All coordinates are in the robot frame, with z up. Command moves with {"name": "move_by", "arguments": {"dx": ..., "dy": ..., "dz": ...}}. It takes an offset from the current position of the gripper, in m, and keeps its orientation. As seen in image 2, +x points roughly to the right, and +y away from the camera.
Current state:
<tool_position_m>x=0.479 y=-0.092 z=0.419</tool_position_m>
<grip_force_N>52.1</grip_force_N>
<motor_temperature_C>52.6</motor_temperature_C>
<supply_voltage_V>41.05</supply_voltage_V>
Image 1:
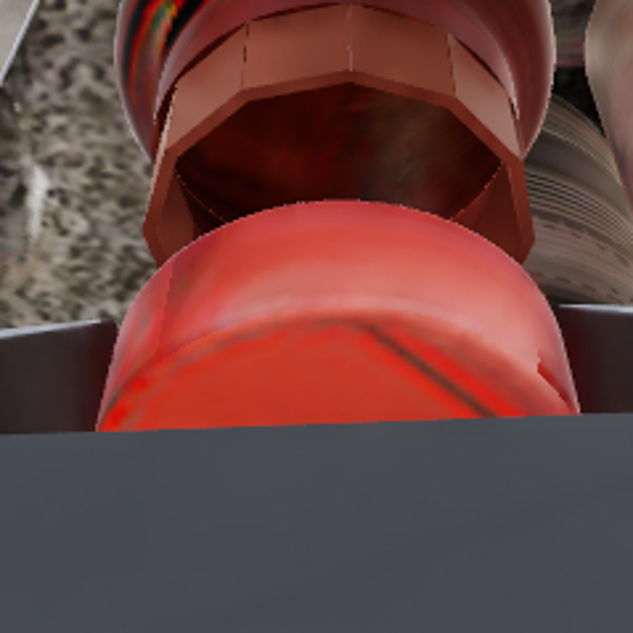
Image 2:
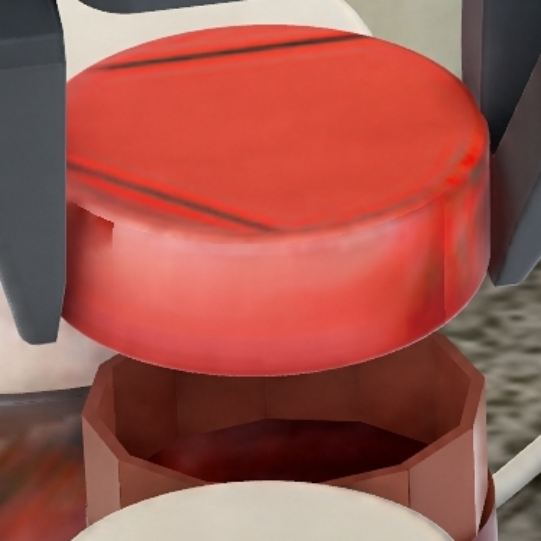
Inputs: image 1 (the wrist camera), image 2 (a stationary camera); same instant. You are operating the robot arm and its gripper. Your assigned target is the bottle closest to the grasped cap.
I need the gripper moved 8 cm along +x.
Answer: {"name": "move_by", "arguments": {"dx": 0.080, "dy": 0.000, "dz": 0.000}}
